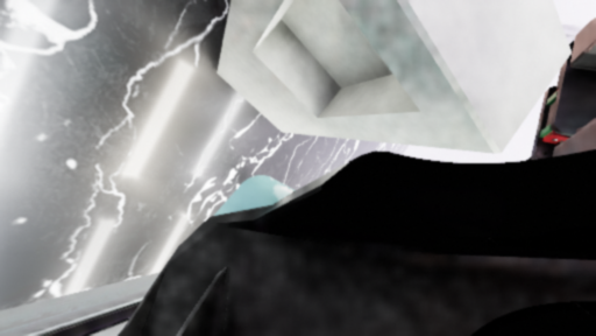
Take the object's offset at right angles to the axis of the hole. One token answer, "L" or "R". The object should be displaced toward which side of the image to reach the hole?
L
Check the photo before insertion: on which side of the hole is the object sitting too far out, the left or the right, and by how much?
The right, 20.2 mm
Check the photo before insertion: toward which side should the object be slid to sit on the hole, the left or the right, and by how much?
The left, 20.2 mm
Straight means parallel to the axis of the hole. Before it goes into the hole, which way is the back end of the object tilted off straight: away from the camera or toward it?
The back end is tilted 5° toward the camera.
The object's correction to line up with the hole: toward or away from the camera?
Toward
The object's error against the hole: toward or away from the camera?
Away
